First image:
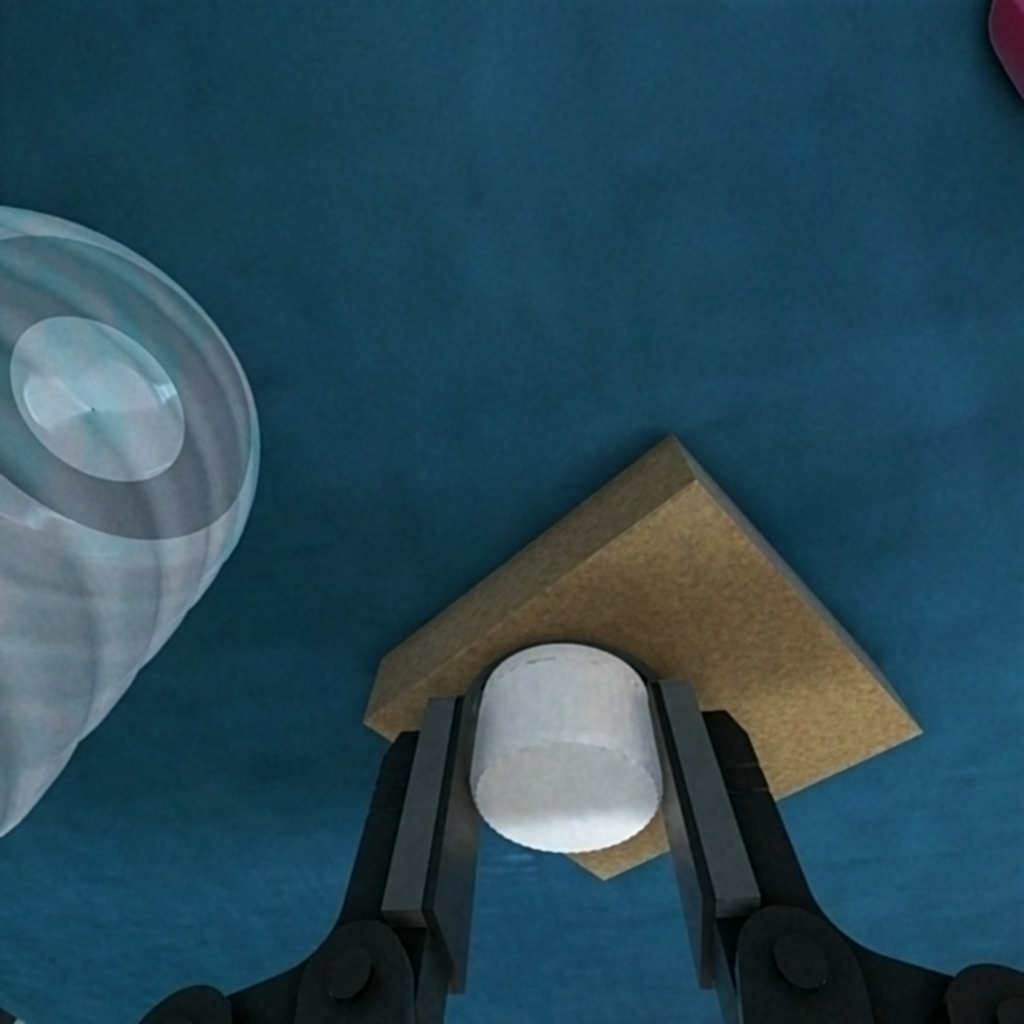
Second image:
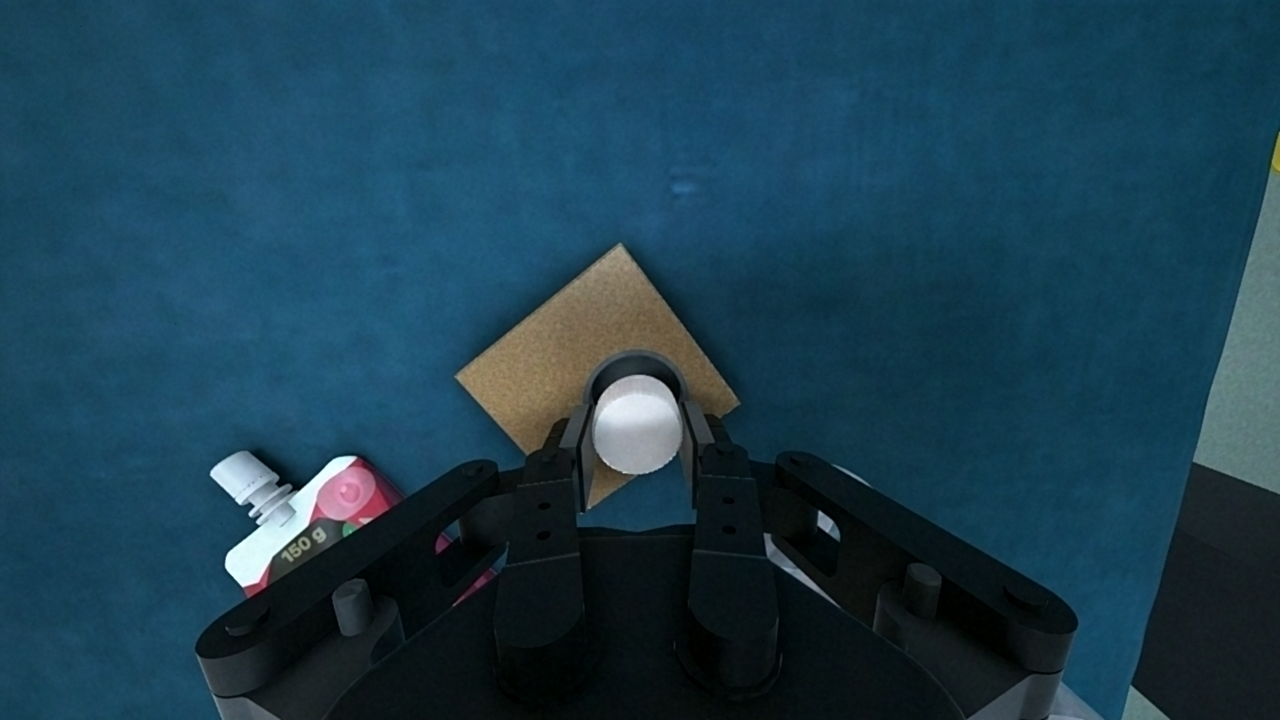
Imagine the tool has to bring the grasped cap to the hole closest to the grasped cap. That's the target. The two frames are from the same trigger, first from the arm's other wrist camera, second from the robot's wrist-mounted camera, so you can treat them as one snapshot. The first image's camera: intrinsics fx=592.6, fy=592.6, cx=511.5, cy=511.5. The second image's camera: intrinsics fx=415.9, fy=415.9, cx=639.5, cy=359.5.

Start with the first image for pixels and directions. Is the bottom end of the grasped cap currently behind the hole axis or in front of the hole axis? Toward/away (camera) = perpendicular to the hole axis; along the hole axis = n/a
in front
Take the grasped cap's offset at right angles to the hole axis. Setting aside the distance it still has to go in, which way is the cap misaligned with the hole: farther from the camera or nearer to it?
Nearer
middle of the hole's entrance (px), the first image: (565, 719)
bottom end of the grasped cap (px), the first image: (563, 704)
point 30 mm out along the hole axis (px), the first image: (575, 873)
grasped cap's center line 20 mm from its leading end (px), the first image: (567, 800)
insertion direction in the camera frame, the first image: [0.03, -0.50, 0.86]
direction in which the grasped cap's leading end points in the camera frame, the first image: [0.04, -0.51, 0.86]
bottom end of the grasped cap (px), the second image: (636, 413)
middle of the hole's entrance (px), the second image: (635, 400)
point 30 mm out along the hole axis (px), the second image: (635, 432)
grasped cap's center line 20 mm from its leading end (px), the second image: (637, 434)
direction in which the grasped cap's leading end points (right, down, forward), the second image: [-0.02, -0.24, 0.97]
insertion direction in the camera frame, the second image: [-0.01, -0.25, 0.97]
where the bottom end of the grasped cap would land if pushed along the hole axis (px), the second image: (636, 412)
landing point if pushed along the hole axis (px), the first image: (563, 701)
